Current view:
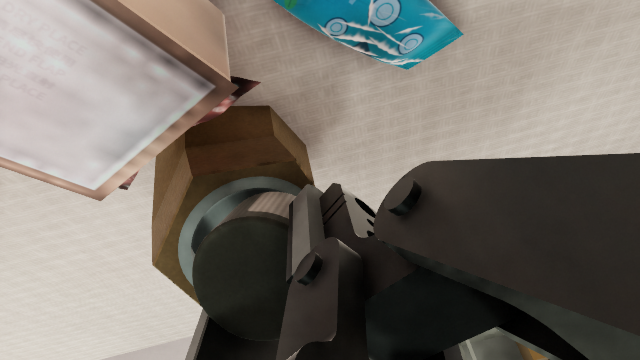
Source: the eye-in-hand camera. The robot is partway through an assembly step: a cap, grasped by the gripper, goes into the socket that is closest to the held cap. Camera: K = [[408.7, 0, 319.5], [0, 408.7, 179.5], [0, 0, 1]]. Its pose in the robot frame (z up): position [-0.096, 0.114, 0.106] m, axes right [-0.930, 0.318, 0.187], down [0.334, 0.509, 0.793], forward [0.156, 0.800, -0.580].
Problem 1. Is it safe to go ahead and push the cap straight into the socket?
No. Tilt the cap's back end 22° right and 20° away from the camera, pivoting on its leading end. Shift the cap 5.7 mm left. Then guide it straight in.
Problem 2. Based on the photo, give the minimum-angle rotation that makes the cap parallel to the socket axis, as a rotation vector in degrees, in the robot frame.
[-19, -16, -15]
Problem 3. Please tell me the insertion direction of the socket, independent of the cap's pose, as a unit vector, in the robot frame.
[0.34, 0.37, -0.86]
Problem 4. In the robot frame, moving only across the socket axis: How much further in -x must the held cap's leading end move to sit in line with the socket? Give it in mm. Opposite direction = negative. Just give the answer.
-5.5
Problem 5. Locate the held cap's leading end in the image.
x=277, y=244
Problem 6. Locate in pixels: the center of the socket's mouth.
x=254, y=243
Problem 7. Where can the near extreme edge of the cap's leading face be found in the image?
x=260, y=192
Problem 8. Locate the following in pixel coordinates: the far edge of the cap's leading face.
x=293, y=292
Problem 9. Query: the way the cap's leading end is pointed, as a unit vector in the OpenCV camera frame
[0.10, -0.23, 0.97]
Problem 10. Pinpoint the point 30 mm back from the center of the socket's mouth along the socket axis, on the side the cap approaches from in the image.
x=283, y=309
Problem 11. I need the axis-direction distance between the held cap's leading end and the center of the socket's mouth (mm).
7.3 mm
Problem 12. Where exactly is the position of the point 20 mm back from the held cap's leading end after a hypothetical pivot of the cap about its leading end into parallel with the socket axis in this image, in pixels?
x=300, y=287
